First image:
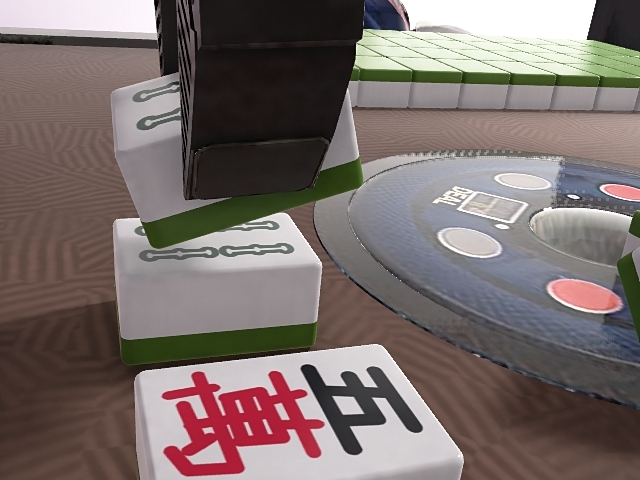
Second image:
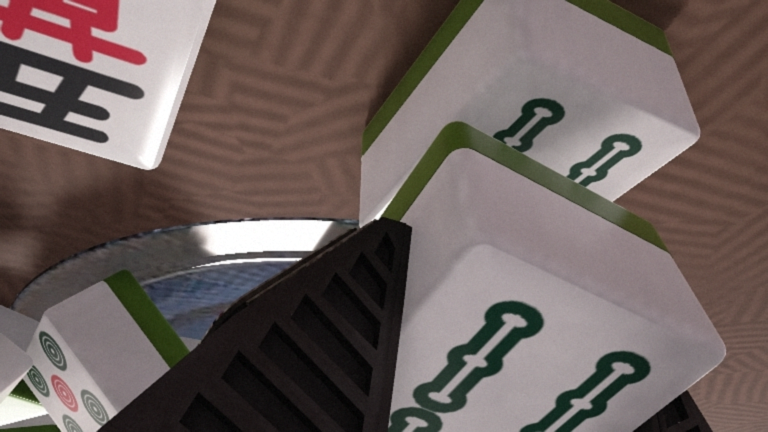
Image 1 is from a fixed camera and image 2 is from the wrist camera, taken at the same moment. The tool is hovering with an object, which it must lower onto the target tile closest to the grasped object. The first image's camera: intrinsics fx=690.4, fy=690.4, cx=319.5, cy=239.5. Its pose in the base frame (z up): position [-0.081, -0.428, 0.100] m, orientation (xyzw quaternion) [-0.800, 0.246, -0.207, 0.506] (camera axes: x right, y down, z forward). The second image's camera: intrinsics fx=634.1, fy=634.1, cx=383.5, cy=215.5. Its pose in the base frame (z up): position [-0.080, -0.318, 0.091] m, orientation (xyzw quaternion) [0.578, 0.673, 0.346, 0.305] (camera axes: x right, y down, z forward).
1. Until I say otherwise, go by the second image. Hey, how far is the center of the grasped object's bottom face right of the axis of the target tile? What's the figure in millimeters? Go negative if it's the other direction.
-10.3
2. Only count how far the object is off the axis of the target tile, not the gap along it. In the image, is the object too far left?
Yes
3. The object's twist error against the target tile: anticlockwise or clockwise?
The twist error is clockwise.
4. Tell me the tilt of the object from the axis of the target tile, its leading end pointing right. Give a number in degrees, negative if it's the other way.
-5
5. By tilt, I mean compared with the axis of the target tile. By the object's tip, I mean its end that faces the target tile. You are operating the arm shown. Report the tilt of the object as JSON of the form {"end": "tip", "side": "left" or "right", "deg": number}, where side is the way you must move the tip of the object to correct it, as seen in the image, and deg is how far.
{"end": "tip", "side": "right", "deg": 5}
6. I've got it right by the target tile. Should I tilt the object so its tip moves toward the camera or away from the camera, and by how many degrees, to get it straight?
Tip toward the camera, 19°
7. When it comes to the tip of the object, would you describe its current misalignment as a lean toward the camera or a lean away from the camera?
Away
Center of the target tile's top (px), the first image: (214, 239)
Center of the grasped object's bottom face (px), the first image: (246, 182)
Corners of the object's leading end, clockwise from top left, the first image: (141, 178), (323, 124), (367, 188), (152, 254)
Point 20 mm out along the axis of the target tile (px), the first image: (215, 165)
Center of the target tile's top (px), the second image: (513, 190)
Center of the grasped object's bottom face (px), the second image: (457, 290)
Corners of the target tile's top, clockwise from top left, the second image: (521, 47), (710, 137), (508, 279), (353, 233)
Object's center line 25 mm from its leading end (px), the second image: (480, 428)
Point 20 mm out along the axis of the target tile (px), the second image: (527, 296)
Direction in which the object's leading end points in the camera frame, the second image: [-0.02, -0.58, 0.81]
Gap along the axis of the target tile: 18.3 mm
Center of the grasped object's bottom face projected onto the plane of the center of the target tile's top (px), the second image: (451, 195)
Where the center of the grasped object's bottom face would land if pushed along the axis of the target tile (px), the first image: (244, 251)
